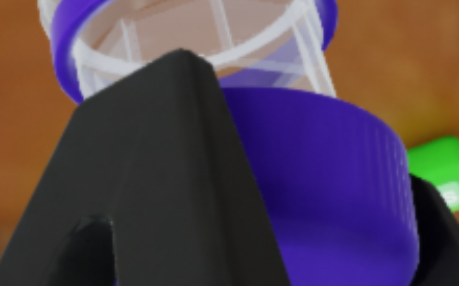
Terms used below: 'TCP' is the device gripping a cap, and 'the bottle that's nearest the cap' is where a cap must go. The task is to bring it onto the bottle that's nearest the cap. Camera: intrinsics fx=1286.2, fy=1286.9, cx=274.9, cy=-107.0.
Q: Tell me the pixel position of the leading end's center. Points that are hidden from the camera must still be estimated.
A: (249, 167)
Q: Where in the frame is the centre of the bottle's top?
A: (219, 130)
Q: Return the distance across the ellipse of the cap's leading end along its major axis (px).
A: 316
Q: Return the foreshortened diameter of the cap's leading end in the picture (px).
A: 152
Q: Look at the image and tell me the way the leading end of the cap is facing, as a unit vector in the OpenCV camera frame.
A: [-0.02, -0.77, 0.64]
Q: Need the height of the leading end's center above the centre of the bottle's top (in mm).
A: 4.8
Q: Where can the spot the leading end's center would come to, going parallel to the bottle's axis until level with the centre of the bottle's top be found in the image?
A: (239, 124)
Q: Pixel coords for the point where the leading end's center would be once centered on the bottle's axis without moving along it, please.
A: (229, 174)
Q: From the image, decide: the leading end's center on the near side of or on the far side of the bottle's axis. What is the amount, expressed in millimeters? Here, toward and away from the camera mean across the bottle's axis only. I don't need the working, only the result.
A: 0.3 mm to the near side
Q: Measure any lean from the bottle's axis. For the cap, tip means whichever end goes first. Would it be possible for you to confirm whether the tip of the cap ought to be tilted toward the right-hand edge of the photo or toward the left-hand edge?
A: It ought to be tilted toward the left-hand edge.
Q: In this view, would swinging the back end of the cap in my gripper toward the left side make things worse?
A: Yes
